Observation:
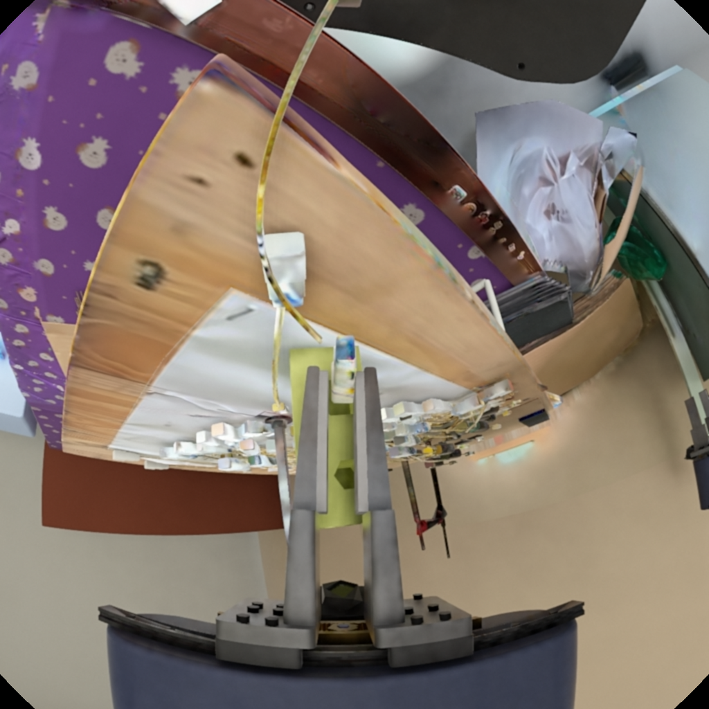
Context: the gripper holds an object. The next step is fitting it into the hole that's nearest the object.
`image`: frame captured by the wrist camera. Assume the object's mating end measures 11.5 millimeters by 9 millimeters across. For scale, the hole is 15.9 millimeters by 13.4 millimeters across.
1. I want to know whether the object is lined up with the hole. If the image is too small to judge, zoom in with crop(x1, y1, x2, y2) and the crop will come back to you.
crop(260, 310, 400, 450)
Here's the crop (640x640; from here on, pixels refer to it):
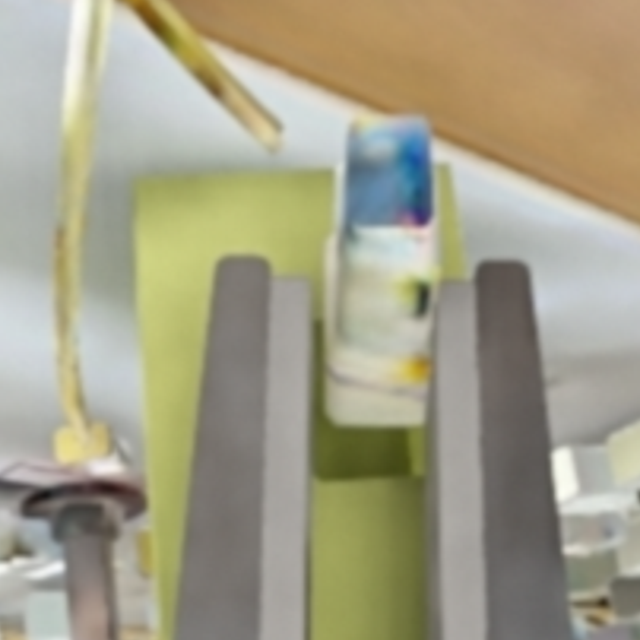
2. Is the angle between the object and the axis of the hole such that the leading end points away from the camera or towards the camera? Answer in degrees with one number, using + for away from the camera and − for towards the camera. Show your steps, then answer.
If it were straight, the object would be seen about 23° from end-on
It's seen about 27° from end-on
Its back end leans 27 - 23 = 4° away from the camera, so its leading end points towards the camera
=> -4
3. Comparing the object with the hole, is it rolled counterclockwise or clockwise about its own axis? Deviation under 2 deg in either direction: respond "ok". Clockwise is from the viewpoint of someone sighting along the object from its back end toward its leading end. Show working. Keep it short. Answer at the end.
Across its leading end, its midline runs from (325, 368) to (427, 368)
Matched to the hole, that would run from (325, 373) to (427, 363)
So it's rolled about 6° clockwise
=> clockwise
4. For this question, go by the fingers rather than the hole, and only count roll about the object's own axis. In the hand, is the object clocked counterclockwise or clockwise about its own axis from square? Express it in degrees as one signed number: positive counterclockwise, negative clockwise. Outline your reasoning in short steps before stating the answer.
Across its leading end, its midline runs from (325, 368) to (427, 368)
Square in the fingers, that would run from (325, 367) to (427, 369)
So it's rolled about 1° counterclockwise
=> 1
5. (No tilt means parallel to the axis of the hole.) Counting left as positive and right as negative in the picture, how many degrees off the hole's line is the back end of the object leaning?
5°
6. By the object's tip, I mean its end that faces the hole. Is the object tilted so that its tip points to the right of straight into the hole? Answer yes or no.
yes
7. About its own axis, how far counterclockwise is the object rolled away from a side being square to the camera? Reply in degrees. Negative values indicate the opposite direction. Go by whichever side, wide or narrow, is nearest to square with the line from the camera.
5
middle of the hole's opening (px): (370, 396)
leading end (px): (376, 368)
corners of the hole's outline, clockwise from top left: (289, 321), (431, 312), (453, 472), (306, 484)
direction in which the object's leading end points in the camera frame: [-0.06, 0.55, 0.83]
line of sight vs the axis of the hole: 21 deg
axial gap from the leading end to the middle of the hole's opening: 6.8 mm
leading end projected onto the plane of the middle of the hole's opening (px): (369, 396)
